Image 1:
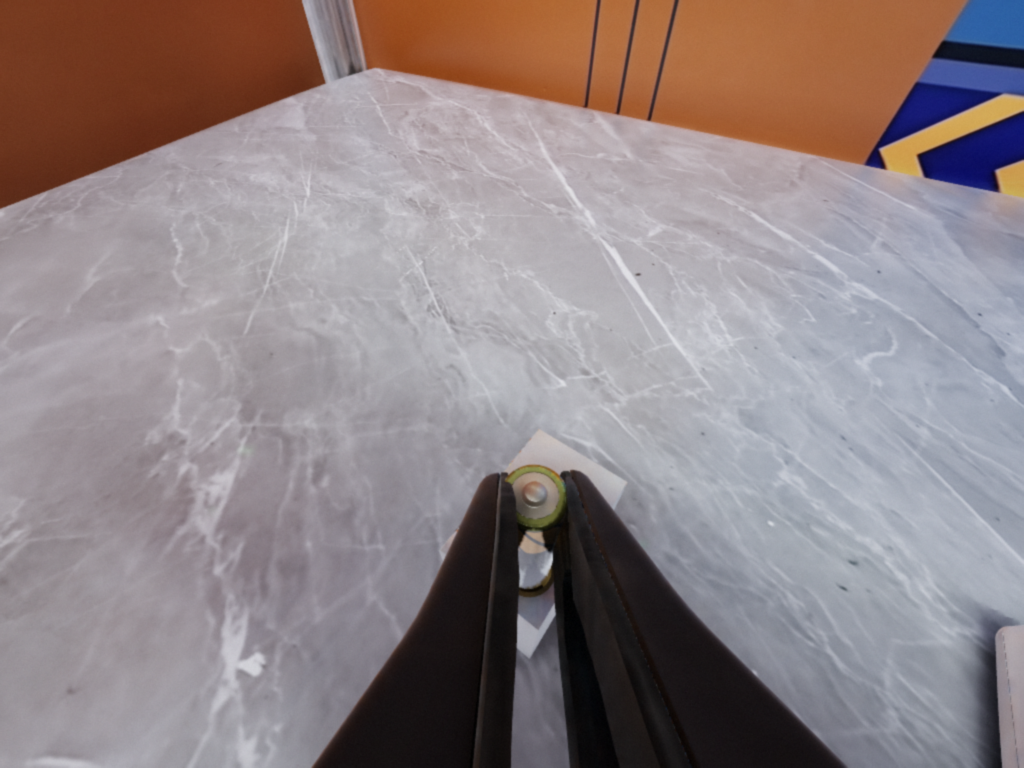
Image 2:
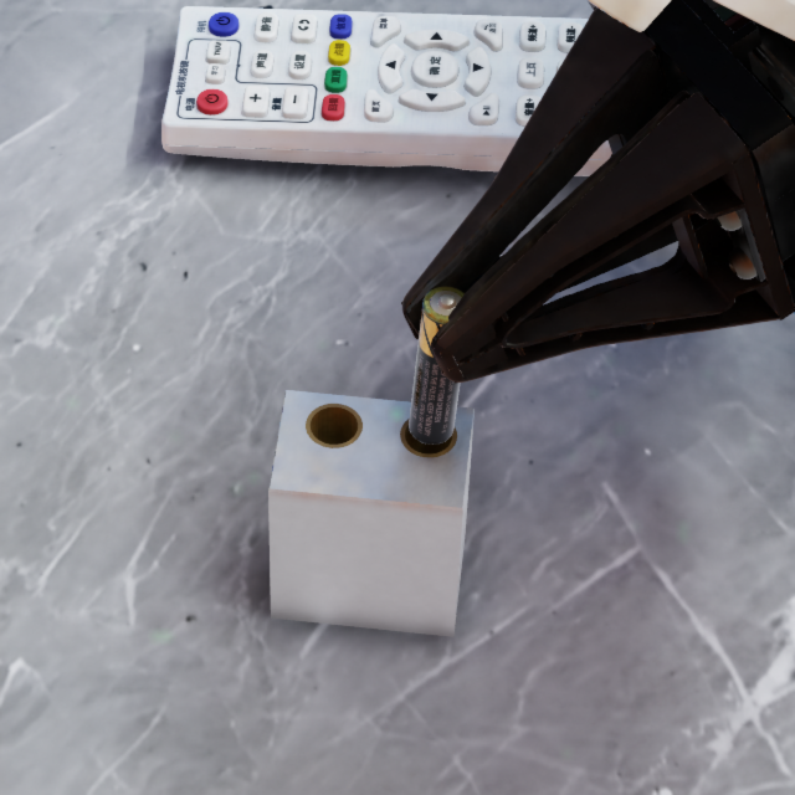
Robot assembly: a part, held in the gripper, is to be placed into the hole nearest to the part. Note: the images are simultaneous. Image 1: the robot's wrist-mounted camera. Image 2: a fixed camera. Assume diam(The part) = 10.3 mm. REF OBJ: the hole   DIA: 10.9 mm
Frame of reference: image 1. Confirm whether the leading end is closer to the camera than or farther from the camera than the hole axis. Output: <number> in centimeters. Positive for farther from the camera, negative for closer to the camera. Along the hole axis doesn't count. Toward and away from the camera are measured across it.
0.0

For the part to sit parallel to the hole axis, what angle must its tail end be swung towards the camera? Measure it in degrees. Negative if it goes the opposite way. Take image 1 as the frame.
-3

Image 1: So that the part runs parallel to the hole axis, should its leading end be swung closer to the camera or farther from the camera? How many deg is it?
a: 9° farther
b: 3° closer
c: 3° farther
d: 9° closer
b

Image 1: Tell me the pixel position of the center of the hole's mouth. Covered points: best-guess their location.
[528, 567]

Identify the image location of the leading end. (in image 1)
[527, 565]

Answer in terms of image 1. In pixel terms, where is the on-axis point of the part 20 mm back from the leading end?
[530, 540]

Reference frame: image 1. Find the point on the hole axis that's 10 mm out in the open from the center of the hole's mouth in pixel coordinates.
[530, 553]

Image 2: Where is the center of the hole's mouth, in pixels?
[428, 435]

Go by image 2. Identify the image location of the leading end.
[431, 428]

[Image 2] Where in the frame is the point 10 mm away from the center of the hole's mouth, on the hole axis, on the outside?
[430, 407]

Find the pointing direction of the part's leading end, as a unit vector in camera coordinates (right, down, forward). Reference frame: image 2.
[-0.07, 0.64, 0.77]

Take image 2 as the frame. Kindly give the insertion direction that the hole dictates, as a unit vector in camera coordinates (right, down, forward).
[-0.03, 0.63, 0.78]

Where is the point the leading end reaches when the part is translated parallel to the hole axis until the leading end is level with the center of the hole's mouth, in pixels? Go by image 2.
[430, 435]

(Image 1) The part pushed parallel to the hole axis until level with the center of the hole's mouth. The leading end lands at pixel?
[527, 568]

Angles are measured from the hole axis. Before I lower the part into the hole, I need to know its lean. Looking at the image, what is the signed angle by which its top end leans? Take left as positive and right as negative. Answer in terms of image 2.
-3°

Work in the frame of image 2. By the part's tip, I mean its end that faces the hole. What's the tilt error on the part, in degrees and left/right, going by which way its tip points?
3° left
